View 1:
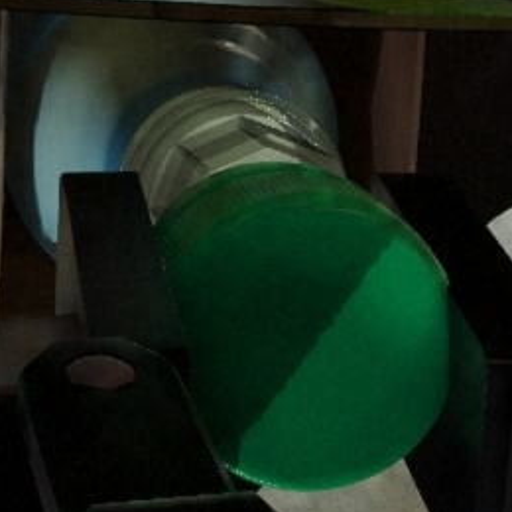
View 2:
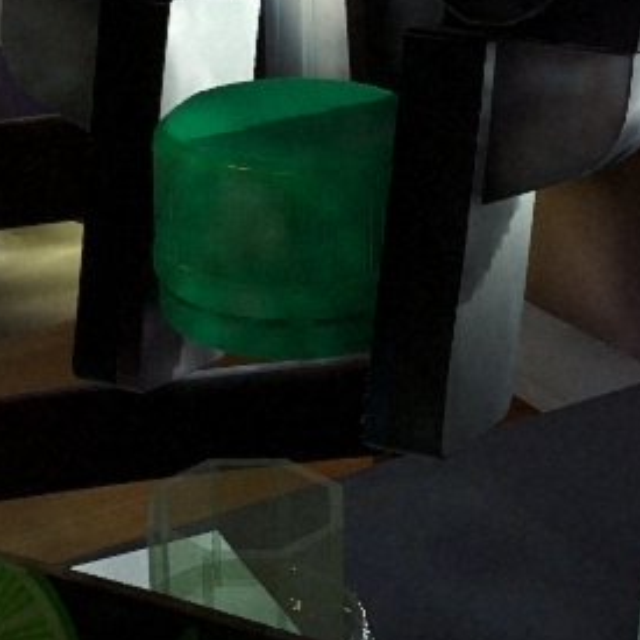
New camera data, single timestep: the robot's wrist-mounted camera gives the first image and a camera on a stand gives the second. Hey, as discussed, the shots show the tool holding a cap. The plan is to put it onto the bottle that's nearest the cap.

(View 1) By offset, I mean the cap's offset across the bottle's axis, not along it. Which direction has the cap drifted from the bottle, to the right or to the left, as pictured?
It has drifted to the left.

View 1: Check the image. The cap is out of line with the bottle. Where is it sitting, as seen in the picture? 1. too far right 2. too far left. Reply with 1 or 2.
2

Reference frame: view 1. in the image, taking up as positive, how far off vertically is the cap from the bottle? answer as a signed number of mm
-1.6 mm

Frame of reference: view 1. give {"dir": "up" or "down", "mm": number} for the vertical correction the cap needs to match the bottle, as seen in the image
{"dir": "up", "mm": 1.6}

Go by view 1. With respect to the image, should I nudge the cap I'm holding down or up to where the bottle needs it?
up
